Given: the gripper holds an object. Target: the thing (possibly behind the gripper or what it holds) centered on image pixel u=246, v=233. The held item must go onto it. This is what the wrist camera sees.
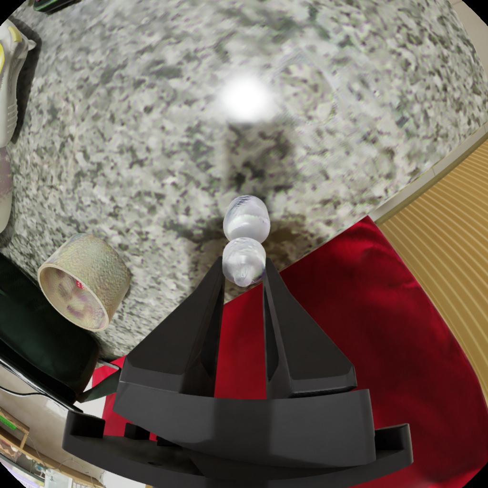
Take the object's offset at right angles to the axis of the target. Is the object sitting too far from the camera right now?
Yes
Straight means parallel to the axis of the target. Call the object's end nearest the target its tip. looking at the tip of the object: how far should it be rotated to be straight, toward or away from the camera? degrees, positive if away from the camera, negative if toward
+3°
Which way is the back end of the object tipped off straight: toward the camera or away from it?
The back end is tipped away from the camera.
